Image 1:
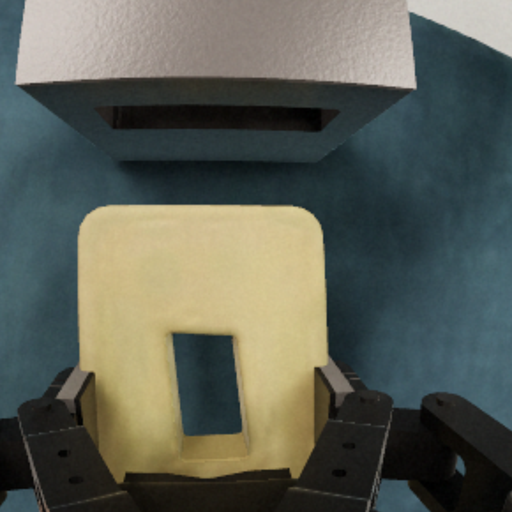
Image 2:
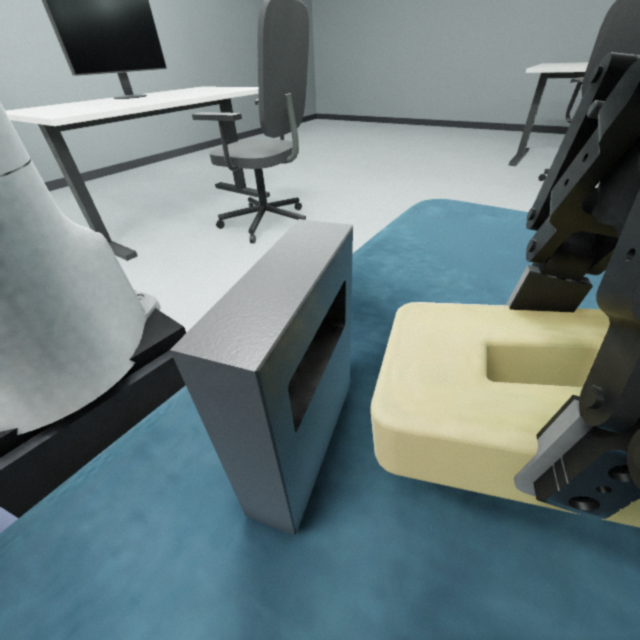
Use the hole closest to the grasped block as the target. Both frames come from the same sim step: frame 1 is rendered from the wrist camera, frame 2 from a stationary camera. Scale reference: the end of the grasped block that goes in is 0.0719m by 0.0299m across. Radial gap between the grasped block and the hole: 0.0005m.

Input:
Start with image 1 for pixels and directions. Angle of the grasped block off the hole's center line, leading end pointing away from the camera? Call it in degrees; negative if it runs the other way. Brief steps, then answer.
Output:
If it were straight, the grasped block would be seen about 87° from end-on
It's seen about 80° from end-on
Its rear end leans 87 - 80 = 7° closer to the camera, so its leading end points farther from the camera
Answer: 7

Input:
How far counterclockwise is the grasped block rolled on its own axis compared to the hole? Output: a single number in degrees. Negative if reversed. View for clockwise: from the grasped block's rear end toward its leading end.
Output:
-1

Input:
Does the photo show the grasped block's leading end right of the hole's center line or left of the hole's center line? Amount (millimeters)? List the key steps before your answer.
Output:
Leading end at (200, 212), hole at (217, 118)
Gap along the axis ≈ 30.0 mm
Pushed straight in, it lands at (202, 120)
Its miss has a component of 15.2 px left
Scale that way ≈ 3.14 px/mm
Offset = 15.2 / 3.14 = 4.8 mm
Answer: 4.8 mm left

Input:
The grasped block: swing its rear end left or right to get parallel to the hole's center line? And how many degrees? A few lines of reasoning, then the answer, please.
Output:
Leading end at (200, 212)
50 mm back along its center line: (200, 372)
If it were straight, that would be at (199, 368)
The difference has a component of 1.3 px right
At about 3.15 px/mm, that's 1.3 / 3.15 = 0.4 mm
Its rear end leans asin(0.4 / 50) = 0° that way
Answer: 0°

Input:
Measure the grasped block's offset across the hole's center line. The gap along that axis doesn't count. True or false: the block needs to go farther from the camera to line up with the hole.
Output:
False

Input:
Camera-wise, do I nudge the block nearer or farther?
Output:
nearer
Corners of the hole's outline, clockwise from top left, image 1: (92, 106), (342, 109), (319, 132), (113, 129)
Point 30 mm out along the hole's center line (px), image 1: (216, 212)
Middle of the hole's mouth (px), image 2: (323, 348)
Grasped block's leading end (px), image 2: (386, 374)
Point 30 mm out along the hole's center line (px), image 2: (389, 362)
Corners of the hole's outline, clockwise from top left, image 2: (345, 278), (345, 324), (295, 435), (287, 385)
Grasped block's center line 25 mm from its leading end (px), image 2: (449, 382)
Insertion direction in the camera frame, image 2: [-0.94, -0.18, 0.29]
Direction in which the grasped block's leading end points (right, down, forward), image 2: [-0.93, -0.08, 0.35]
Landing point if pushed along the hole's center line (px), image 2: (320, 359)
